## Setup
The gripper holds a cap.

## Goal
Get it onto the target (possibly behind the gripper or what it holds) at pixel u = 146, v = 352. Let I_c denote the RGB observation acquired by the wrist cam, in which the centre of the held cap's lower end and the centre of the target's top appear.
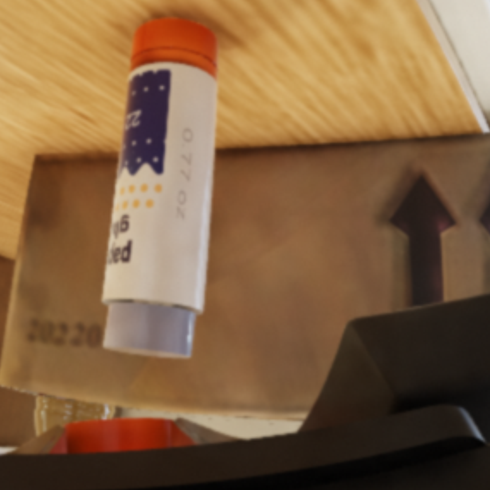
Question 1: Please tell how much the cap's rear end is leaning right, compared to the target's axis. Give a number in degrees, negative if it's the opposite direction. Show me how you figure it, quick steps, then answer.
Leading end at (118, 424)
10 mm back along its center line: (119, 463)
If it were straight, that would be at (112, 463)
The difference has a component of 7.4 px right
At about 4.18 px/mm, that's 7.4 / 4.18 = 1.8 mm
Its rear end leans asin(1.8 / 10) = 10° that way, so its leading end points left
Answer: 10
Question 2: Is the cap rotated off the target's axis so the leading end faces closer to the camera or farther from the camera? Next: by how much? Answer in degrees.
8° farther
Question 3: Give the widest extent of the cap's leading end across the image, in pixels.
111
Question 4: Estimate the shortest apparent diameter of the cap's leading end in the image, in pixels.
11
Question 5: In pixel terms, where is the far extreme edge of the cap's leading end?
(119, 428)
